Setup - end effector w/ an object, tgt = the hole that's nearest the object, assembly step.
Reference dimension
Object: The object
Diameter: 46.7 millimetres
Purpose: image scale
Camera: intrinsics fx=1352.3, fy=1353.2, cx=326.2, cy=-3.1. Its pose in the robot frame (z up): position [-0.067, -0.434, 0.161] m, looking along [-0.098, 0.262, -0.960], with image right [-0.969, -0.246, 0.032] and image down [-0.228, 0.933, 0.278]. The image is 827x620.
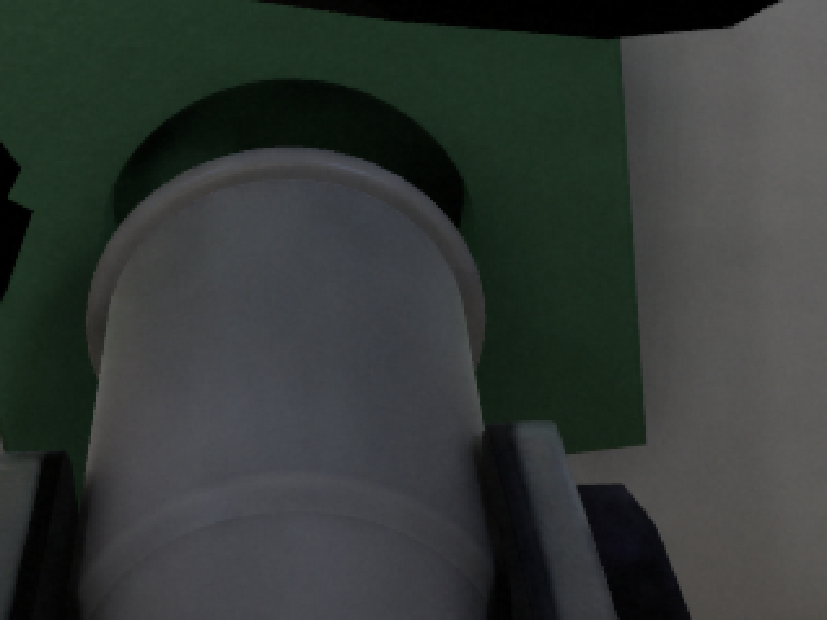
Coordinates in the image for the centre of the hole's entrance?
(289, 259)
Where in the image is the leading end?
(286, 315)
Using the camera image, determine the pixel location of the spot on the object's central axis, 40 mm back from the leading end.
(289, 567)
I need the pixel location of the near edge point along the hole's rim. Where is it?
(288, 78)
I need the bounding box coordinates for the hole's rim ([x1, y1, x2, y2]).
[98, 79, 479, 425]
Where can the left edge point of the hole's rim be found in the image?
(97, 262)
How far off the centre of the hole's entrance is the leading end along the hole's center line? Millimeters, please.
15.3 mm
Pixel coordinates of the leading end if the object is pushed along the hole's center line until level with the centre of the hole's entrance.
(286, 255)
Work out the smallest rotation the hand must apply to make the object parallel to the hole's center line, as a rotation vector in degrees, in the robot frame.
[5, 1, 0]
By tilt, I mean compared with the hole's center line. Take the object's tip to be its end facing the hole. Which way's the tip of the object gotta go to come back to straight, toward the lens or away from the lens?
Away
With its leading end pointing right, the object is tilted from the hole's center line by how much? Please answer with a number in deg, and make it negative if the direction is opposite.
0
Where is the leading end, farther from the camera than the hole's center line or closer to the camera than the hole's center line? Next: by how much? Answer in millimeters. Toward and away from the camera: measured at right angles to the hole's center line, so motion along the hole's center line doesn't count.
closer, 0.5 mm
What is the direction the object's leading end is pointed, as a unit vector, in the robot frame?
[0.02, -0.08, -1.00]
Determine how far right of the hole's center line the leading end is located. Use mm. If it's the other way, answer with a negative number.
-0.4
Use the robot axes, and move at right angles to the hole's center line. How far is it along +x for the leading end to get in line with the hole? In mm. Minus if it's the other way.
-0.5
